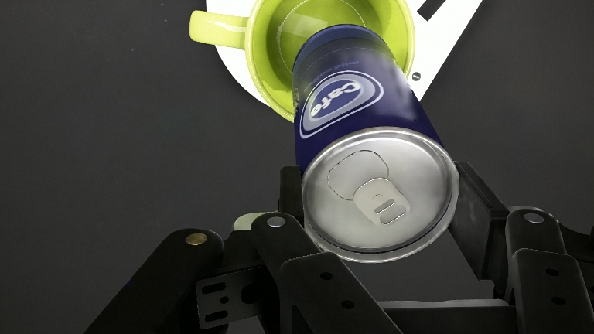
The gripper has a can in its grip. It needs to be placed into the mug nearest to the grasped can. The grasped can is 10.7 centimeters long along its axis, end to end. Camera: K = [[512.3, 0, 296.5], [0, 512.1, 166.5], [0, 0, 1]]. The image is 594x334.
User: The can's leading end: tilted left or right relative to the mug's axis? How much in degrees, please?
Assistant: left, 2.5 deg
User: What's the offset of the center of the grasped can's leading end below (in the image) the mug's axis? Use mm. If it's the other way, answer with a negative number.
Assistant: 12.8
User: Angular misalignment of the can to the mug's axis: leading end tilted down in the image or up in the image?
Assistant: up
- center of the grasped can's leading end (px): x=343, y=74
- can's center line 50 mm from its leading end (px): x=356, y=120
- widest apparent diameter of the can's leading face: 104 px
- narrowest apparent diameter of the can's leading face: 95 px
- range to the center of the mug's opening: 26.2 cm
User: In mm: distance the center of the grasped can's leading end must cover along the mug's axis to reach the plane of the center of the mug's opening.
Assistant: Unclear from nearly end-on: roughly 0 to 17 mm. A look from the side would help.
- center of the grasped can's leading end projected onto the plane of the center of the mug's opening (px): x=341, y=72
